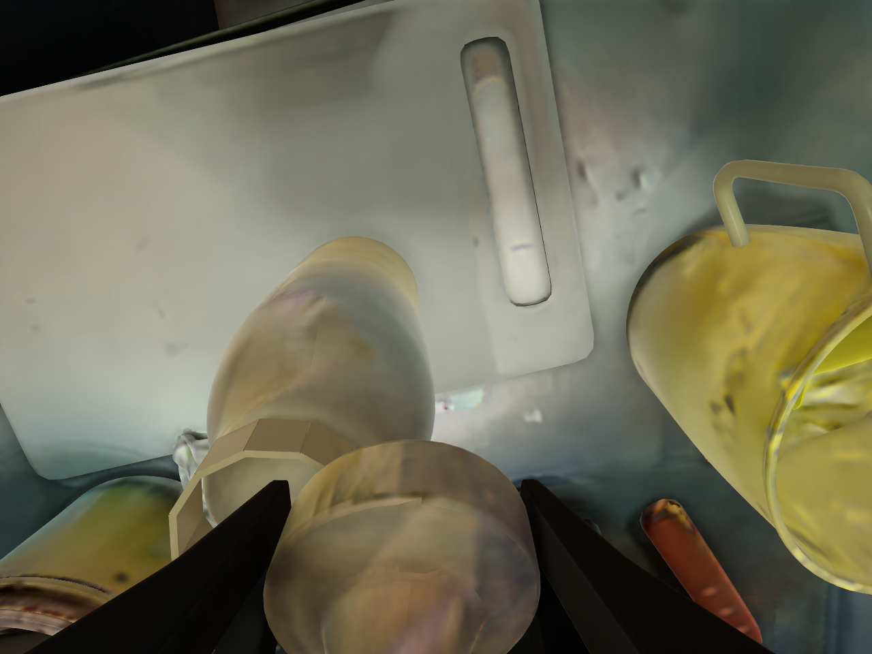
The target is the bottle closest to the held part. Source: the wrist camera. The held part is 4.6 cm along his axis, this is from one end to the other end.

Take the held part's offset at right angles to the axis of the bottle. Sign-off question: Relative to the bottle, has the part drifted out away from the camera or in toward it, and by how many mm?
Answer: In toward the camera, 8 mm

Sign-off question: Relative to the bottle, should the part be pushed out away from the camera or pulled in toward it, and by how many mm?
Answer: Out away from the camera, 8 mm

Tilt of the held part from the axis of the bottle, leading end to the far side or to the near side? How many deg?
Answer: 4.8 degrees to the near side
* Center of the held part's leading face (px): (408, 534)
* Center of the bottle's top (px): (272, 540)
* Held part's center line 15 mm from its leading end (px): (408, 599)
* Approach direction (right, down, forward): [-0.06, -0.28, 0.96]
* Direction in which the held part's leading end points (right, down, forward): [-0.05, -0.36, 0.93]
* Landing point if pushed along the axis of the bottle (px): (407, 518)
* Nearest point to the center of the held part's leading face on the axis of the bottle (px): (266, 556)
